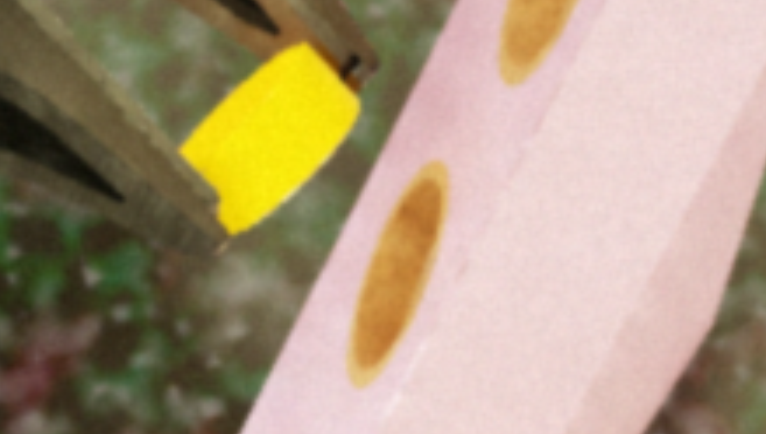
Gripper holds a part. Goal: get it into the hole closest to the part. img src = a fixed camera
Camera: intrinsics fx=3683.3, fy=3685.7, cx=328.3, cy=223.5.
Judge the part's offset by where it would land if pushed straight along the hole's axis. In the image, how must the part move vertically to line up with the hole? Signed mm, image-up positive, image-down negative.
-8.9 mm

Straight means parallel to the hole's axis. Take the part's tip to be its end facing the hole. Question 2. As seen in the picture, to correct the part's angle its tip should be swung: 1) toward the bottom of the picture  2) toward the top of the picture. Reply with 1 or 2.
2

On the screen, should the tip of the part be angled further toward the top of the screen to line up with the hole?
Yes
